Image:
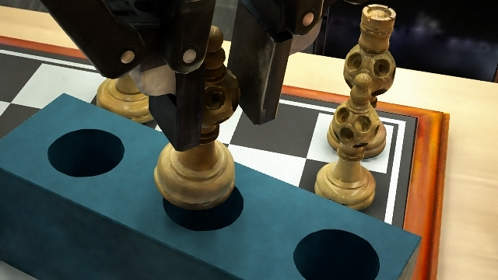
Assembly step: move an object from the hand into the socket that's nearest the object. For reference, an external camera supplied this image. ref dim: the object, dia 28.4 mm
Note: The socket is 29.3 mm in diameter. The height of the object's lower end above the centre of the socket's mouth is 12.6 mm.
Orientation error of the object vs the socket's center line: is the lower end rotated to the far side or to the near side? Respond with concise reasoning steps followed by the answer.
Lower end at (194, 179)
50 mm back along its center line: (205, 75)
If it were straight, that would be at (196, 60)
The difference has a component of 13.2 px to the near side
At about 1.77 px/mm, that's 13.2 / 1.77 = 7.5 mm
Its tail end leans asin(7.5 / 50) = 9° that way, so its lower end points to the far side
Answer: Far side

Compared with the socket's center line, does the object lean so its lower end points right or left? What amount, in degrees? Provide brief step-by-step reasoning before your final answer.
Lower end at (194, 179)
50 mm back along its center line: (205, 75)
If it were straight, that would be at (196, 60)
The difference has a component of 10.2 px right
At about 3.21 px/mm, that's 10.2 / 3.21 = 3.2 mm
Its tail end leans asin(3.2 / 50) = 4° that way, so its lower end points left
Answer: Left, 4 degrees

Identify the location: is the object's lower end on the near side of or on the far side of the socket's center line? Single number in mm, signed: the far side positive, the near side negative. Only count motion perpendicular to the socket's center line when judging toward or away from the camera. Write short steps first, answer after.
Lower end at (194, 179), socket at (203, 202)
Gap along the axis ≈ 12.6 mm
Pushed straight in, it lands at (194, 206)
Its miss has a component of 3.7 px to the near side
Scale that way ≈ 1.88 px/mm
Offset = 3.7 / 1.88 = 2.0 mm
Answer: -2.0

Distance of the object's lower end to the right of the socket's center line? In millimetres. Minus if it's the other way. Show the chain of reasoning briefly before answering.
Lower end at (194, 179), socket at (203, 202)
Gap along the axis ≈ 12.6 mm
Pushed straight in, it lands at (194, 206)
Its miss has a component of 9.2 px left
Scale that way ≈ 2.76 px/mm
Offset = 9.2 / 2.76 = 3.3 mm
Answer: -3.3
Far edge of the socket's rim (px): (203, 175)
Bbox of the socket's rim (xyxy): [162, 175, 243, 231]
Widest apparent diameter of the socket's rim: 81 px
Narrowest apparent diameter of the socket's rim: 55 px
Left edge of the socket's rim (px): (162, 202)
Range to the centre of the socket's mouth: 30.2 cm
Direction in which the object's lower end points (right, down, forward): [-0.12, 0.68, 0.72]
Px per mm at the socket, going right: 2.8
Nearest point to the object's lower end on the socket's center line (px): (204, 176)
